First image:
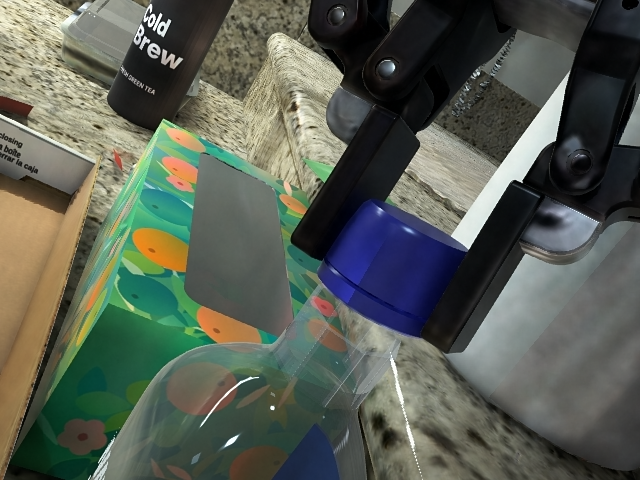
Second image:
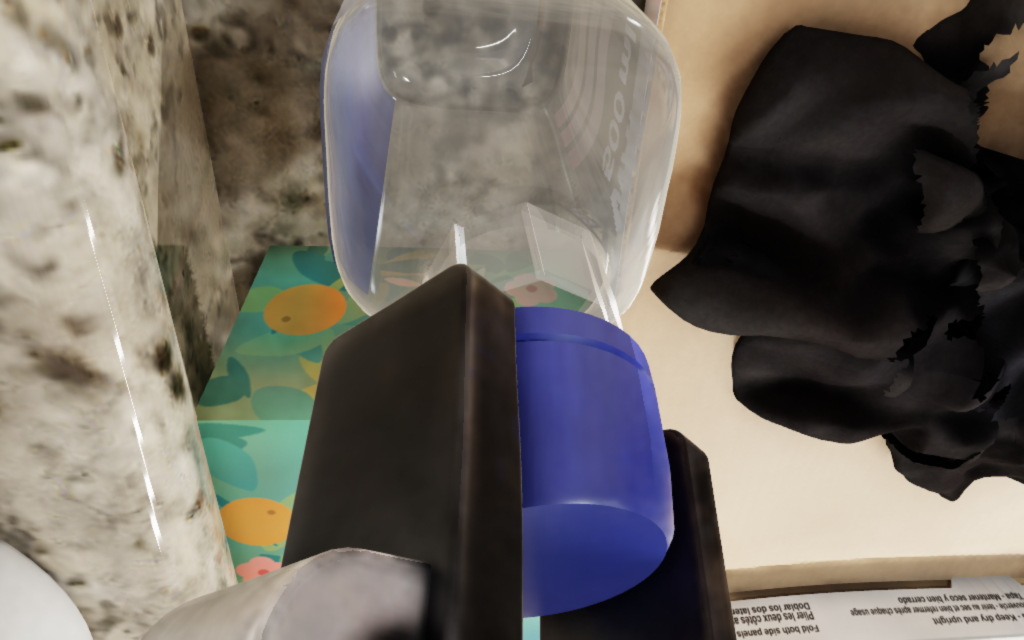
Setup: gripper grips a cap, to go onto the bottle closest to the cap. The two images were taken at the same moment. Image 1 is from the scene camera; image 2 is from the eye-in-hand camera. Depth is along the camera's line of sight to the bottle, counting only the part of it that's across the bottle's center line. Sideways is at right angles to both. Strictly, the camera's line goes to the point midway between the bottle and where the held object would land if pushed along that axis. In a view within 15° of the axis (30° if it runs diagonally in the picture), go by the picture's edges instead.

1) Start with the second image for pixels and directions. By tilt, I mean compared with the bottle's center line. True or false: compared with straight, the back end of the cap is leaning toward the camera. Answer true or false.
false
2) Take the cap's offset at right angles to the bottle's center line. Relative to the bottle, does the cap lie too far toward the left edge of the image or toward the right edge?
It lies too far toward the left edge.
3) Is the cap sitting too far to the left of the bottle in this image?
Yes
